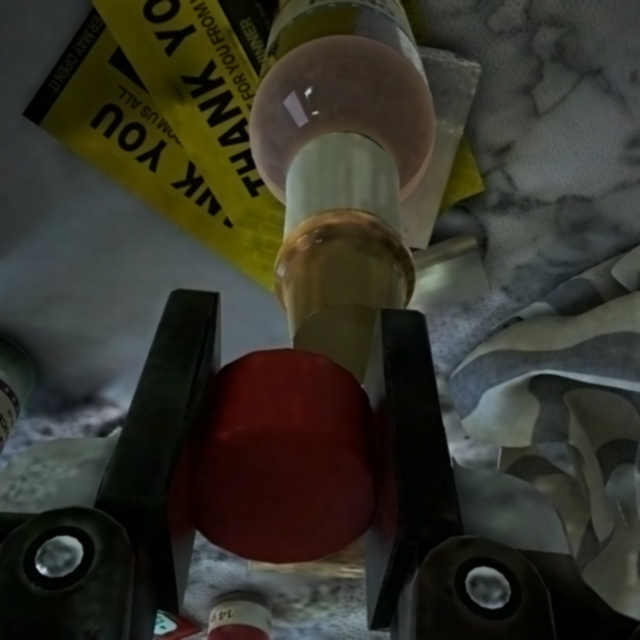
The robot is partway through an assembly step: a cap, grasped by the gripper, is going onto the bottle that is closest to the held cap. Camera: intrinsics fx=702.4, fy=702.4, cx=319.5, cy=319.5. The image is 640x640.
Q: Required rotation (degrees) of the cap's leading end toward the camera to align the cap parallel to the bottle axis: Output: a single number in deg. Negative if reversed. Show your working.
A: If it were straight, the cap would be seen about 46° from end-on
It's seen about 42° from end-on
Its tail end leans 46 - 42 = 4° toward the camera, so its leading end points away from the camera
So: +4
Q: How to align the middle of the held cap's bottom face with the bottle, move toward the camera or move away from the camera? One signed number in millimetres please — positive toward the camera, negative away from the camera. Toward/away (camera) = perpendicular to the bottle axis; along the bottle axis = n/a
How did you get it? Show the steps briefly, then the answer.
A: Leading end at (285, 418), bottle at (346, 348)
Gap along the axis ≈ 22.1 mm
Pushed straight on, it lands at (292, 317)
Its miss has a component of 29.6 px toward the camera
Scale that way ≈ 4.75 px/mm
Offset = 29.6 / 4.75 = 6.2 mm
So: -6.2
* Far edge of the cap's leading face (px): (286, 480)
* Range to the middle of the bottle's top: 11.6 cm
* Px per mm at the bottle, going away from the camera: 4.6
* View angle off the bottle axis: 41 deg
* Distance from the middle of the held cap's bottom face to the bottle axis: 10.8 mm
